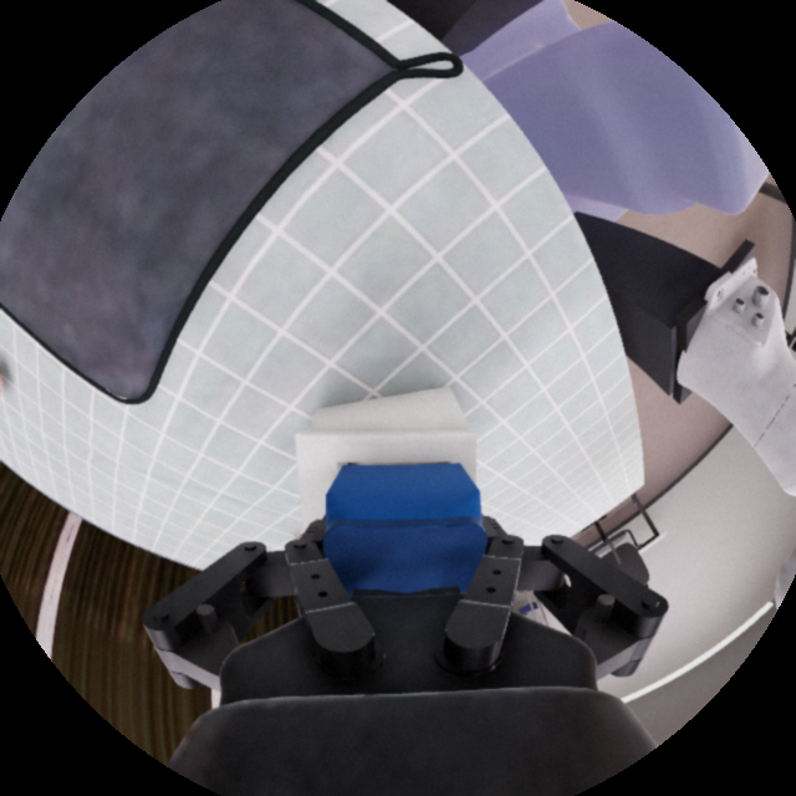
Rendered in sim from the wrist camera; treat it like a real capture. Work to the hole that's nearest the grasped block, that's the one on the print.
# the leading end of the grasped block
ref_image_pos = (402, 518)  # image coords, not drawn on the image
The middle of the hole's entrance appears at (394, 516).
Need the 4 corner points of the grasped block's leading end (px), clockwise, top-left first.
(341, 464), (461, 462), (455, 560), (349, 562)

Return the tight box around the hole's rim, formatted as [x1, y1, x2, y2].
[336, 461, 451, 563]

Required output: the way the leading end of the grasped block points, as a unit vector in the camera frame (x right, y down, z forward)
[0.00, -0.08, 1.00]

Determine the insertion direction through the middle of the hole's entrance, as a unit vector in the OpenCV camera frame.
[0.09, 0.01, 1.00]

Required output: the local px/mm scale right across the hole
1.7

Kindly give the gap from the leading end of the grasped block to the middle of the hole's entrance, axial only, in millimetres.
9.6 mm

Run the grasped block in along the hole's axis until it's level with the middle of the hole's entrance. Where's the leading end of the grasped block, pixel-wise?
(403, 511)

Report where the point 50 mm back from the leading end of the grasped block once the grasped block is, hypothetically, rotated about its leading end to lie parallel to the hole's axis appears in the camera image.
(392, 565)

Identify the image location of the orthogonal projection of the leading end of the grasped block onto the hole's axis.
(392, 522)

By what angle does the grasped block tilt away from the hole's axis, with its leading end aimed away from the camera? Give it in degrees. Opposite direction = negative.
-4

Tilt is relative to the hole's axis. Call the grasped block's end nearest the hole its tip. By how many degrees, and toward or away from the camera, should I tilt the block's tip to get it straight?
4 degrees, away from the camera.

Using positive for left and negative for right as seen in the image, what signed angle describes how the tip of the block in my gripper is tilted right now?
6°

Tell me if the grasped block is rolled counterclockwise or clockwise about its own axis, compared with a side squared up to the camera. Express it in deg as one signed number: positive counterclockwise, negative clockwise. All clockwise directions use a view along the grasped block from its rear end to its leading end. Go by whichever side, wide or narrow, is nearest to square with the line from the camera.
-1

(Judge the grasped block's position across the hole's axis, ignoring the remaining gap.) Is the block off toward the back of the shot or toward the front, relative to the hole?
Toward the front

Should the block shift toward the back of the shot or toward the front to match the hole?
Toward the back

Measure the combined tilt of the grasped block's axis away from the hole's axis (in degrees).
7°
